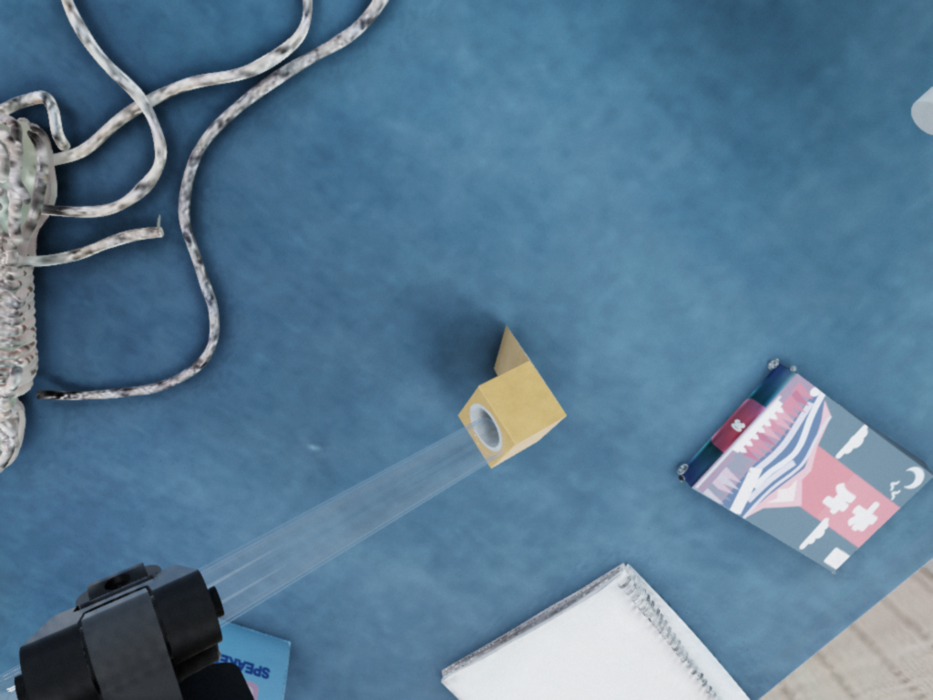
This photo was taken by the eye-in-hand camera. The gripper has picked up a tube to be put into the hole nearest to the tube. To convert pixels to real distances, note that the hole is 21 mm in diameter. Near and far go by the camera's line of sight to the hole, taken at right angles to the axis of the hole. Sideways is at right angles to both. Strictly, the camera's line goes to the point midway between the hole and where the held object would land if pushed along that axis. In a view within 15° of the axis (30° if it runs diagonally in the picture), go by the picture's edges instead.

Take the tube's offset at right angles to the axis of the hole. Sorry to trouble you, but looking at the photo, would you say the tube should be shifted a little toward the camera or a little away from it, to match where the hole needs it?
away

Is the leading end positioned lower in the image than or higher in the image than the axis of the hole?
Lower

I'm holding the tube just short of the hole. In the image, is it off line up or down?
down

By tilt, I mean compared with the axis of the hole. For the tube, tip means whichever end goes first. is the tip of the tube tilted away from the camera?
yes

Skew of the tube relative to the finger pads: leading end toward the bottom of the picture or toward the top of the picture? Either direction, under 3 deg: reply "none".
none

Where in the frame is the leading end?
(490, 437)

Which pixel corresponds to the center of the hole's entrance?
(485, 427)

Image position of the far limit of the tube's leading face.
(478, 443)

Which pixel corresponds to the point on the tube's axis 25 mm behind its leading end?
(451, 458)

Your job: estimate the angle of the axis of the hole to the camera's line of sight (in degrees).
64

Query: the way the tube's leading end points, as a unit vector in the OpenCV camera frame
[0.69, -0.28, 0.66]

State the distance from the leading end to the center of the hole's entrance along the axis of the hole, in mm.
4.7

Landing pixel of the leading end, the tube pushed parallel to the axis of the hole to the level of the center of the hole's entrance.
(497, 432)

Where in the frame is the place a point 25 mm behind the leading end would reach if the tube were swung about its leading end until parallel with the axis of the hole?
(445, 461)
